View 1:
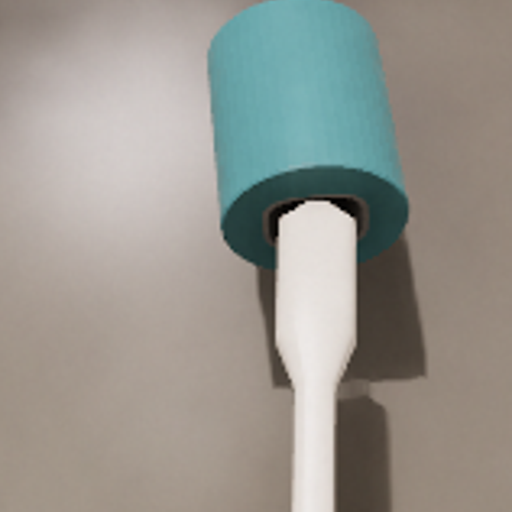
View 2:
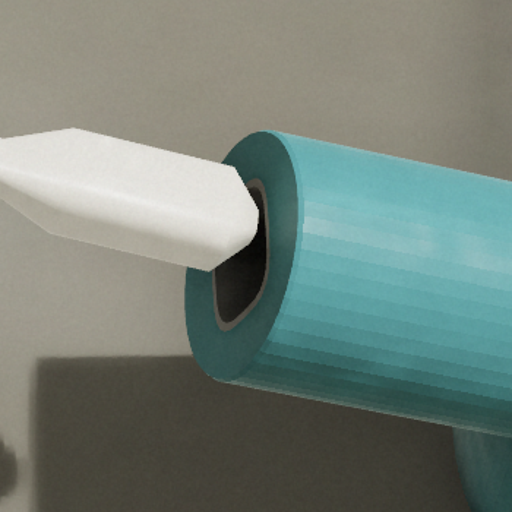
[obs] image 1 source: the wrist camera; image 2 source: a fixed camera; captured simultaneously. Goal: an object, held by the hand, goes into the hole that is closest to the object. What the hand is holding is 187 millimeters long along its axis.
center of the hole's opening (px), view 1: (315, 222)
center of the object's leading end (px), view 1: (317, 206)
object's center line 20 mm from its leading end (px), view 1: (315, 317)
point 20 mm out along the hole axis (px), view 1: (329, 322)
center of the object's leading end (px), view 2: (252, 226)
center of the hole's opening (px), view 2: (240, 254)
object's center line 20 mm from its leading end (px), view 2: (93, 188)
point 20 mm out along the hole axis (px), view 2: (90, 224)
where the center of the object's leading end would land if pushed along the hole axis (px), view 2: (267, 229)
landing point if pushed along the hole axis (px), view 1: (316, 197)
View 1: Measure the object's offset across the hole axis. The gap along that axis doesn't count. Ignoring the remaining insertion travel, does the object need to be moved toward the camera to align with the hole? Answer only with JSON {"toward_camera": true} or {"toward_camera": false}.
{"toward_camera": false}
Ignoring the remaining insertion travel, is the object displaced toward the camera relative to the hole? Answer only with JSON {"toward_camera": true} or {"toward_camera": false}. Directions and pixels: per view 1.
{"toward_camera": true}
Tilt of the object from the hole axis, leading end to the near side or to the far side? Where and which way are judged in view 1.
near side
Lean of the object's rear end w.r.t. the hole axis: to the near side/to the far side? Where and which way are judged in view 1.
far side
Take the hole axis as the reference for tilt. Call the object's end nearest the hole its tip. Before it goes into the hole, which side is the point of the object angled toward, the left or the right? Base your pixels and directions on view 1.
It's angled toward the right.
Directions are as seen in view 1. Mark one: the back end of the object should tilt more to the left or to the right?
right
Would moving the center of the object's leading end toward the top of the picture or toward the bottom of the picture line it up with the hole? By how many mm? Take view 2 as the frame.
3.6 mm down
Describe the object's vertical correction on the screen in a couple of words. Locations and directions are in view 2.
Move it down
